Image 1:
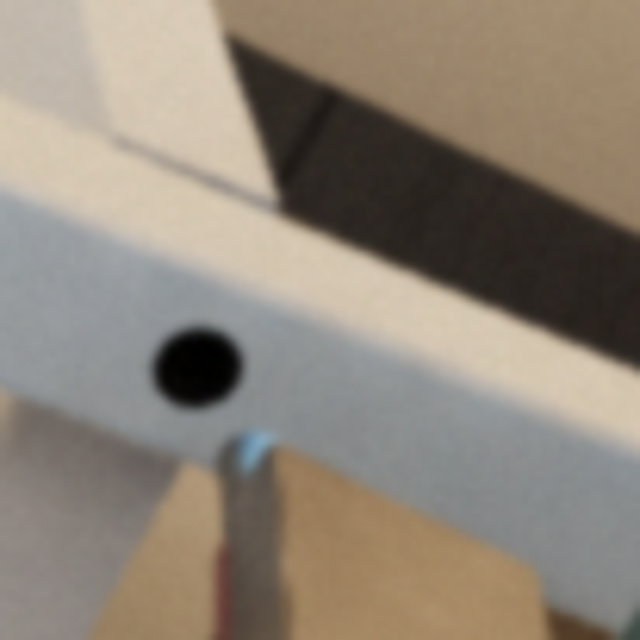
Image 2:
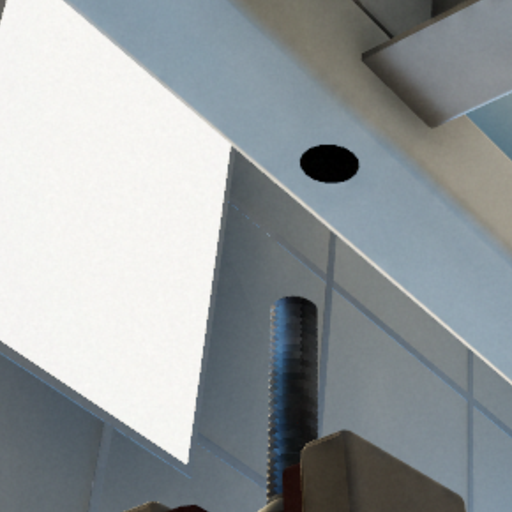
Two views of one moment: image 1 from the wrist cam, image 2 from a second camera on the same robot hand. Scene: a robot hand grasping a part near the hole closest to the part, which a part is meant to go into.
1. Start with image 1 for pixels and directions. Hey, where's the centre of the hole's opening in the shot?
(197,368)
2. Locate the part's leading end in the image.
(253,458)
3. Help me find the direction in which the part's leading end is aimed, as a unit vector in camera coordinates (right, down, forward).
[-0.08, -0.48, 0.88]
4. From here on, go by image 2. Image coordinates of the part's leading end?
(293,305)
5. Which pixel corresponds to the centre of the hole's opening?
(329,163)
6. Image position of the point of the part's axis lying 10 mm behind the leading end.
(293,391)
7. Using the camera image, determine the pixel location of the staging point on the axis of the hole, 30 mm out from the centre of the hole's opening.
(308,404)
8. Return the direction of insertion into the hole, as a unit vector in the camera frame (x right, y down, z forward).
[0.08, -0.75, 0.66]
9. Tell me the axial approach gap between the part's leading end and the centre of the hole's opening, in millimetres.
17.4
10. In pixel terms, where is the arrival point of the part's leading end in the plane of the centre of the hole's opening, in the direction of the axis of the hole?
(307,174)
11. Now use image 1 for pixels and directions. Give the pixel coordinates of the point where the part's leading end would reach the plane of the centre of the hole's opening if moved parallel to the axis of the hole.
(217,332)
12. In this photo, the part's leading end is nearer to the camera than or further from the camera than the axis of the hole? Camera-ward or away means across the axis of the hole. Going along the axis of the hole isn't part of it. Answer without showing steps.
nearer
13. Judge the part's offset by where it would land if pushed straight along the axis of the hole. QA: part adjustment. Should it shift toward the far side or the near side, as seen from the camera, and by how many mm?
Far side, 2.3 mm
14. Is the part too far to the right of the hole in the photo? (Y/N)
Y
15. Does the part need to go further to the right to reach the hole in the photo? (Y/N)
N
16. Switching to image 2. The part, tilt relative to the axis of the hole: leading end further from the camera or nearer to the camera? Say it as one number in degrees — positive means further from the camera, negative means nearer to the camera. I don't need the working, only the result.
-1
